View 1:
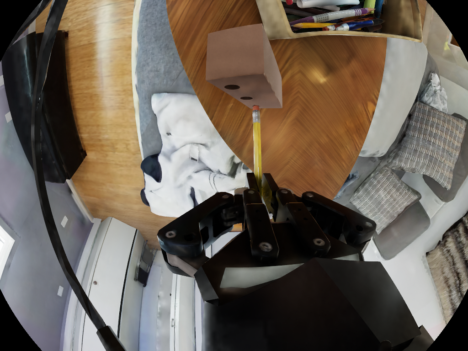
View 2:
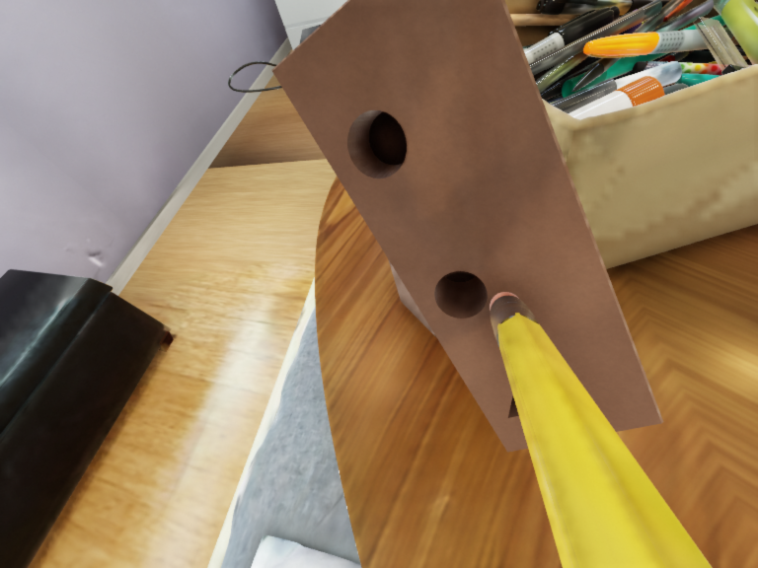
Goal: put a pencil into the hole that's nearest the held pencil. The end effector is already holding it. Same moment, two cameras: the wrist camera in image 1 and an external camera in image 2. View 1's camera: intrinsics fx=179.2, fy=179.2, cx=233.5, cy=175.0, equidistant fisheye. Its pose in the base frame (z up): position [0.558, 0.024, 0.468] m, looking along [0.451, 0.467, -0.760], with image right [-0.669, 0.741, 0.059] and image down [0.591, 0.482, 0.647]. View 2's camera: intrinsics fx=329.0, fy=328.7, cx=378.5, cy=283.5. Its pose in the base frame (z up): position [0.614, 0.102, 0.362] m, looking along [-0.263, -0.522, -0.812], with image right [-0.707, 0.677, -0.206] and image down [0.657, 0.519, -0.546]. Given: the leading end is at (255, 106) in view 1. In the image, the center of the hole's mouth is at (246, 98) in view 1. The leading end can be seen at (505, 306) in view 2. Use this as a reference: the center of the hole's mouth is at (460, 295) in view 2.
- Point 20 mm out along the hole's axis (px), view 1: (246, 117)
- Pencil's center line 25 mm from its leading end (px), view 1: (256, 129)
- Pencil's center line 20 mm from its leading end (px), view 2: (520, 339)
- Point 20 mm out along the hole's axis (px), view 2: (462, 345)
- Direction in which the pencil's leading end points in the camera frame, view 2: [0.24, -0.19, 0.95]
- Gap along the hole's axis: 8.9 mm
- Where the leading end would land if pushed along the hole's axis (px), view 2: (500, 287)
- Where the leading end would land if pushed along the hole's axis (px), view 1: (255, 98)

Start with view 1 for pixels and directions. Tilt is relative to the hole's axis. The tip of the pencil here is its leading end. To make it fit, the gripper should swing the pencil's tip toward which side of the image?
Right

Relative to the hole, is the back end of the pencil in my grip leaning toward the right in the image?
Yes

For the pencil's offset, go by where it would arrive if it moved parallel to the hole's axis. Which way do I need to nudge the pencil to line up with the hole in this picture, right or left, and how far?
Left, 9.5 mm

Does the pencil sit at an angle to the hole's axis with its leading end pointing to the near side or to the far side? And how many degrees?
Far side, 16.1 deg

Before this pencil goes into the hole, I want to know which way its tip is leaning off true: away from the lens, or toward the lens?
Away from the lens

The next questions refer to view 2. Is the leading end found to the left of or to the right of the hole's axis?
Right

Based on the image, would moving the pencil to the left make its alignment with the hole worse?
No
